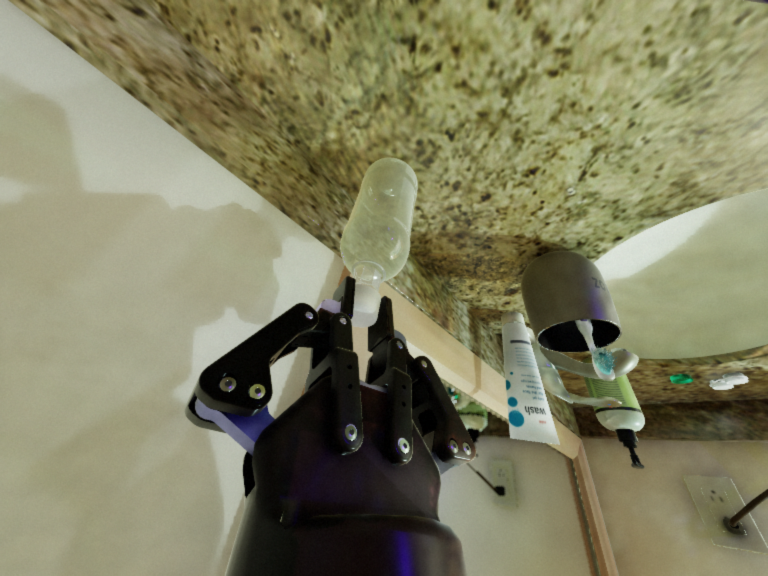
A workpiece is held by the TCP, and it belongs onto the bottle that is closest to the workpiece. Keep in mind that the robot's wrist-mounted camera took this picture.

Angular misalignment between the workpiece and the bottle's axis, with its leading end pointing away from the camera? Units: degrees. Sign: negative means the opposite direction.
1.0
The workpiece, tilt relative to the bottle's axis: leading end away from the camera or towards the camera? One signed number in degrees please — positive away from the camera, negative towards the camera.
1.0
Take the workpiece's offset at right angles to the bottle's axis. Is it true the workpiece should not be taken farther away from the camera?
No
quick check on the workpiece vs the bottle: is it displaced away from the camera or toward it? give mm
toward the camera, 3.3 mm
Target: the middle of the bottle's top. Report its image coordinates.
(364, 290)
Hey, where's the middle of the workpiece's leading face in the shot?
(362, 296)
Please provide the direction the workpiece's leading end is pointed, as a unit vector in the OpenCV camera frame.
[0.13, -0.77, 0.62]
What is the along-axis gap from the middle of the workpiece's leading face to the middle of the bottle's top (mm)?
7.6 mm
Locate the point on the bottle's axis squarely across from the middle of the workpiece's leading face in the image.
(362, 298)
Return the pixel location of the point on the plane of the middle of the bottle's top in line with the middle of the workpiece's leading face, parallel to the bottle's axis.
(364, 288)
